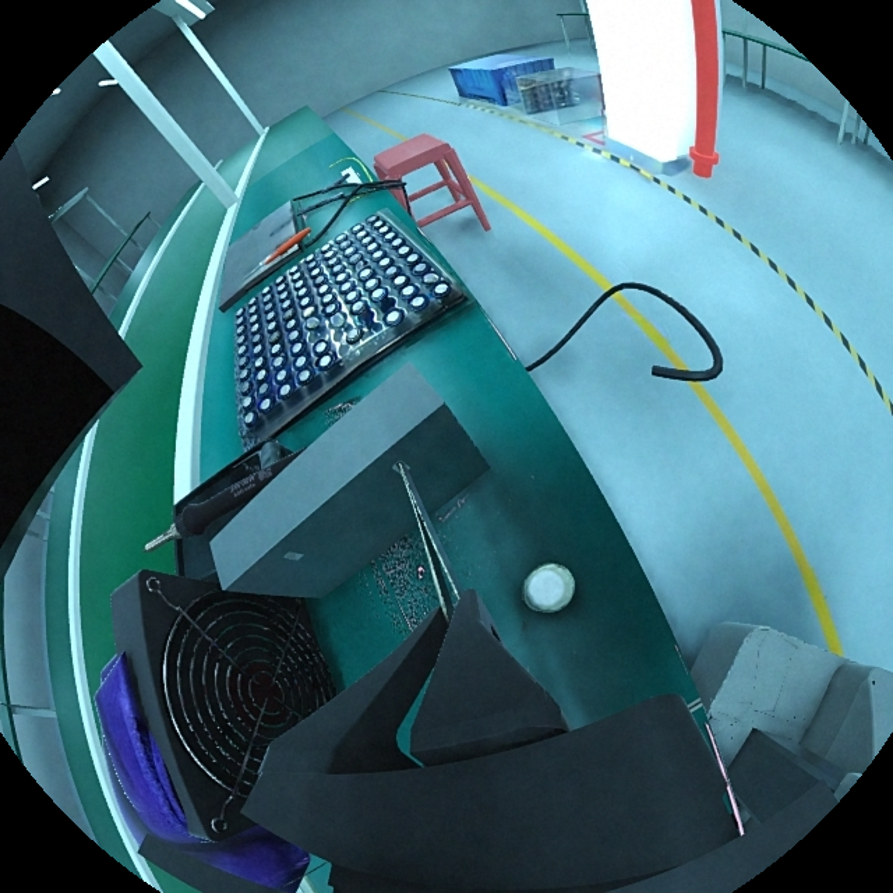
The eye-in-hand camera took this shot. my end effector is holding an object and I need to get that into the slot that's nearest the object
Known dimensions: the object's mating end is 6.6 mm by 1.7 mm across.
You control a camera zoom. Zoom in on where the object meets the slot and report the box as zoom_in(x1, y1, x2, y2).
zoom_in(360, 420, 500, 560)
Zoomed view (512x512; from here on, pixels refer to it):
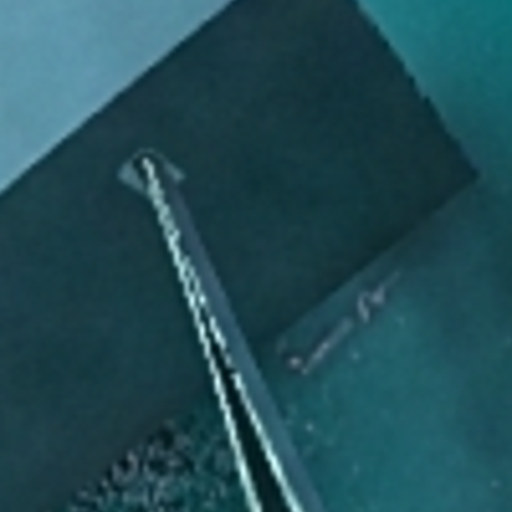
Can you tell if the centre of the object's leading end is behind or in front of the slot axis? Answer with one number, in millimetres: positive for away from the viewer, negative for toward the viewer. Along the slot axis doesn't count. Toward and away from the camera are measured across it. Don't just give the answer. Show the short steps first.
Leading end at (156, 169), slot at (150, 174)
Gap along the axis ≈ 4.9 mm
Pushed straight in, it lands at (135, 137)
Its miss has a component of 39.5 px toward the viewer
Scale that way ≈ 4.69 px/mm
Offset = 39.5 / 4.69 = 8.4 mm
Answer: -8.4
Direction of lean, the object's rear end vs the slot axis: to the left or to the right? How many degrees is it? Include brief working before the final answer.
Leading end at (156, 169)
30 mm back along its center line: (251, 421)
If it were straight, that would be at (304, 388)
The difference has a component of 62.3 px to the left
At about 10.18 px/mm, that's 62.3 / 10.18 = 6.1 mm
Its rear end leans asin(6.1 / 30) = 12° that way, so its leading end points to the right
Answer: 12 degrees left
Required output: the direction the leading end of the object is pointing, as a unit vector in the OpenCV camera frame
[-0.36, -0.80, 0.47]
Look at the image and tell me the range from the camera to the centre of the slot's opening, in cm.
15.4 cm
